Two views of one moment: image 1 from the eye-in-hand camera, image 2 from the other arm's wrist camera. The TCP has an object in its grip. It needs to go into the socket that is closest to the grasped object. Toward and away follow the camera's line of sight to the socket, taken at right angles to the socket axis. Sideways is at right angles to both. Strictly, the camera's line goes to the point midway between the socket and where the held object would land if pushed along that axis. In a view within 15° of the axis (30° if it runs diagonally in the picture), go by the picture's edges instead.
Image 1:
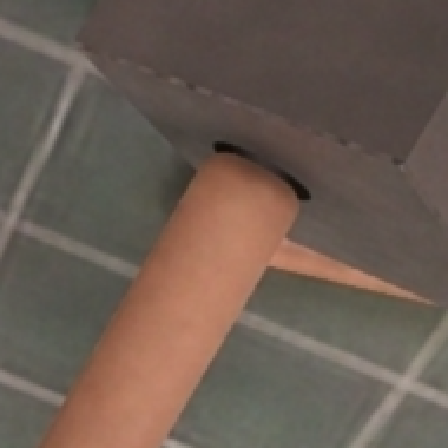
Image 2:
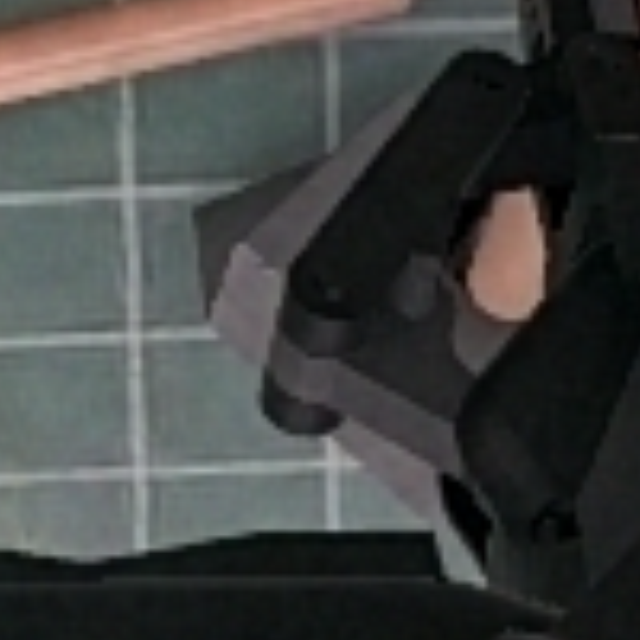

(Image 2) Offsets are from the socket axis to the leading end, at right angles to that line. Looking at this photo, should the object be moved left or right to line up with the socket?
It should be moved left.

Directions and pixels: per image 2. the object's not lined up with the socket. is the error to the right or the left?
to the right

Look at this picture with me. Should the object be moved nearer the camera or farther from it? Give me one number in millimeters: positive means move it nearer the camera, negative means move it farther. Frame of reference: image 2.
-5 mm

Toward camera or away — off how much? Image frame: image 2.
5 mm toward the camera.

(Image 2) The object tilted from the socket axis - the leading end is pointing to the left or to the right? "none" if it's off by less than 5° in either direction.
none

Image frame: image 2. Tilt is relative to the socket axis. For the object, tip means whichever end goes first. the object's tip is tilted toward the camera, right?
yes

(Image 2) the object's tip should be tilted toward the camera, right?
no

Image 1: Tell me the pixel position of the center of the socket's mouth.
(261, 171)

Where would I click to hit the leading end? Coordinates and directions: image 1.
(260, 170)

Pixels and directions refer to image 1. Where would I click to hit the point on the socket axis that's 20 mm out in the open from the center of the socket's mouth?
(193, 286)

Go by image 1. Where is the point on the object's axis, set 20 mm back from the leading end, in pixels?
(190, 290)

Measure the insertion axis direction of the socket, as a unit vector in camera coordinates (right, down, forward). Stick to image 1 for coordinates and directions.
[0.51, -0.86, -0.03]

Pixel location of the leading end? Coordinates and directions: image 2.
(503, 292)

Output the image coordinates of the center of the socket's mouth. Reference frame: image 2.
(488, 264)

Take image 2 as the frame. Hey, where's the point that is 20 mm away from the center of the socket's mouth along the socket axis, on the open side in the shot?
(515, 215)

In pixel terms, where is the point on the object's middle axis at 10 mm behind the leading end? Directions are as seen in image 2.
(516, 264)

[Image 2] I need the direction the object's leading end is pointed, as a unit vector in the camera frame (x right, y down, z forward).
[-0.10, 0.67, 0.74]

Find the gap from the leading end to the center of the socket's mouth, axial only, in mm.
2

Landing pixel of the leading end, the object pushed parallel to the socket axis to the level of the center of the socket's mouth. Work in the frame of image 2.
(501, 295)

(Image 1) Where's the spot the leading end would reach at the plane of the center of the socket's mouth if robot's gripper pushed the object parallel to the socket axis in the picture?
(265, 161)
